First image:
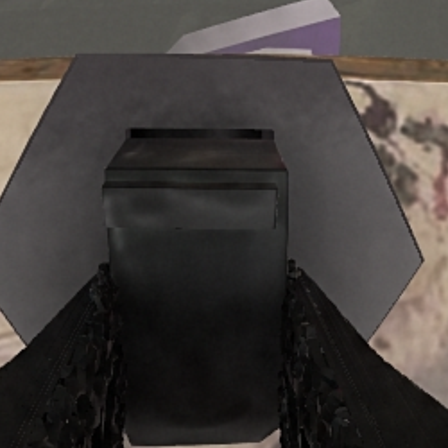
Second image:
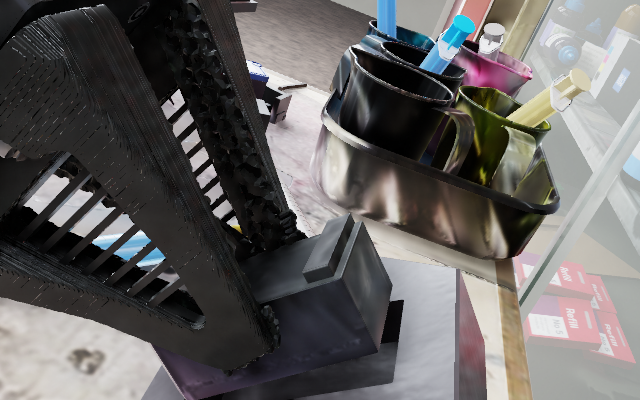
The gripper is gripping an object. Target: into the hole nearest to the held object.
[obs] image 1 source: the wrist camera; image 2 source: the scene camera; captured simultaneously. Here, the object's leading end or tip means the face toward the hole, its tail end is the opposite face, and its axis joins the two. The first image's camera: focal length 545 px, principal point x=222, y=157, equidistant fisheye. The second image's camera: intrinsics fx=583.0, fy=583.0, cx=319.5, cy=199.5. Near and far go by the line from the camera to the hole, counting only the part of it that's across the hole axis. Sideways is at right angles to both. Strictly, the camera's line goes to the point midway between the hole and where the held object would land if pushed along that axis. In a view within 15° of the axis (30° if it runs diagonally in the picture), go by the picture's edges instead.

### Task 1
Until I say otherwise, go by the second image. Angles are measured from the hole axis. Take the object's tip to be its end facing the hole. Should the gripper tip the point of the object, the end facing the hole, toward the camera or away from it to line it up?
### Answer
Away from it
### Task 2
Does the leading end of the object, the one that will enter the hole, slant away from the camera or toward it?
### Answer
toward
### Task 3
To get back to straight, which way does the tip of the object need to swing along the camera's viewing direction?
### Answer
Away from the camera
